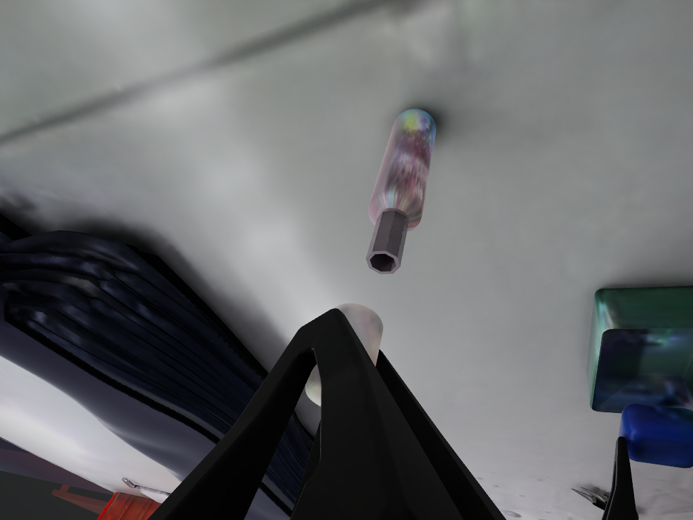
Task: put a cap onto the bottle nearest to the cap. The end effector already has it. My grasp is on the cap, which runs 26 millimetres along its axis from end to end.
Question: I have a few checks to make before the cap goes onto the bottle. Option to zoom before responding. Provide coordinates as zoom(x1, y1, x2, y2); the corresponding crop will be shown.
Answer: zoom(280, 170, 450, 340)
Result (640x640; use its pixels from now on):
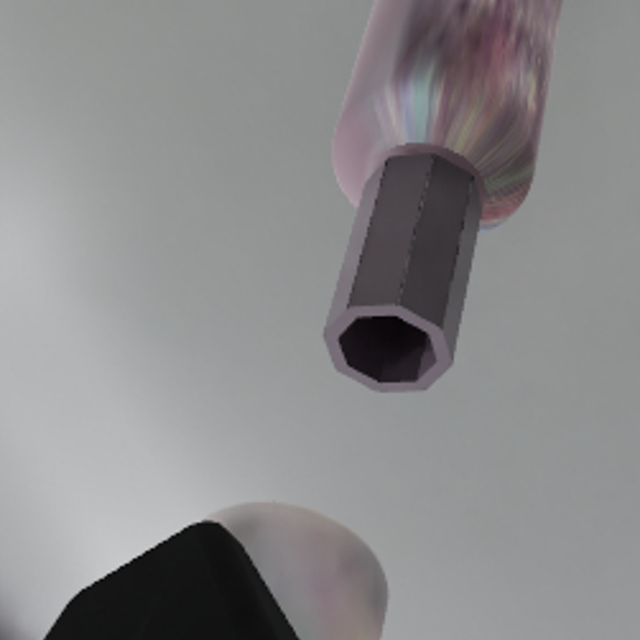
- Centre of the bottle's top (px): [387, 349]
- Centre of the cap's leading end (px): [287, 565]
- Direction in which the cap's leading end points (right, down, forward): [0.23, -0.67, 0.71]
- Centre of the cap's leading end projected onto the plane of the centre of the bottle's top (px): [359, 291]
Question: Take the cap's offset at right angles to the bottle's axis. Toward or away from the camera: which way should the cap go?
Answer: Away from the camera
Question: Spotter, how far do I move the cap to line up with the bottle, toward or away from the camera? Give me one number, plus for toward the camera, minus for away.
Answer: -7 mm
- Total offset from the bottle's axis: 8 mm
